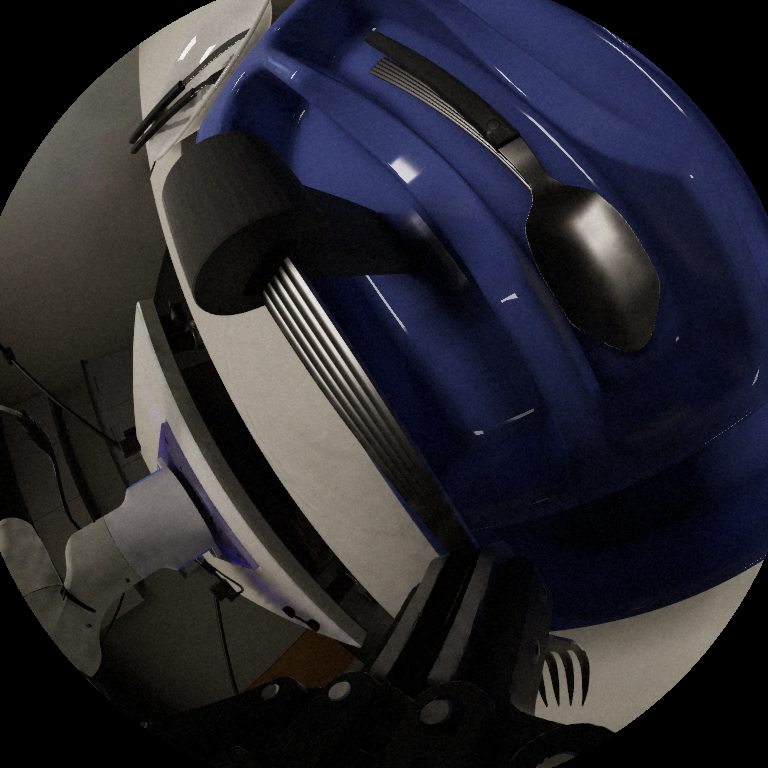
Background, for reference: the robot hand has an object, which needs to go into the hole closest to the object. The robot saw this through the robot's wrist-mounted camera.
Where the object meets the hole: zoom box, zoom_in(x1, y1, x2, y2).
zoom_in(170, 130, 490, 450)
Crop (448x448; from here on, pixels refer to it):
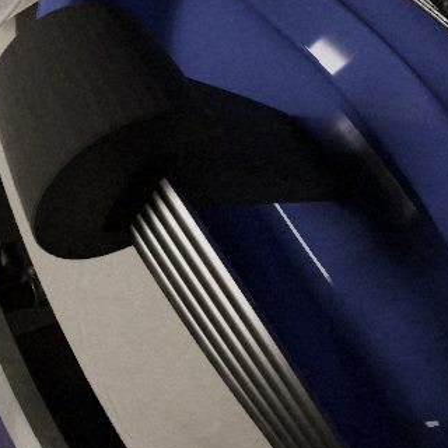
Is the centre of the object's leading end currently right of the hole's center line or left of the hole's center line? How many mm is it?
Right, 0.6 mm
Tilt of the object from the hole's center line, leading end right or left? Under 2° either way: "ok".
Left
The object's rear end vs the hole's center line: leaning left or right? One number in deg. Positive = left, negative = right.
-3
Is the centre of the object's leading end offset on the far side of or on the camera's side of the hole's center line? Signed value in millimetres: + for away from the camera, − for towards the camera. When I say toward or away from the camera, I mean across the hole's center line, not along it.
0.7
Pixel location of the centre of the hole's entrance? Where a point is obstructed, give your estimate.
(134, 195)
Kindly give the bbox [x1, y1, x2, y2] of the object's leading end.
[124, 171, 166, 230]
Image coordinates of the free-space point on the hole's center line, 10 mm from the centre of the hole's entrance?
(161, 242)
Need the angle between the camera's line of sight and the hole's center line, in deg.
59°
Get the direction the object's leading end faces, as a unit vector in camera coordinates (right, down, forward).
[-0.57, -0.82, -0.01]
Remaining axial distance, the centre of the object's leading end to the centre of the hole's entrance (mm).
1.7 mm
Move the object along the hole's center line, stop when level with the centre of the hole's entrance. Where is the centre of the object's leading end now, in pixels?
(139, 195)
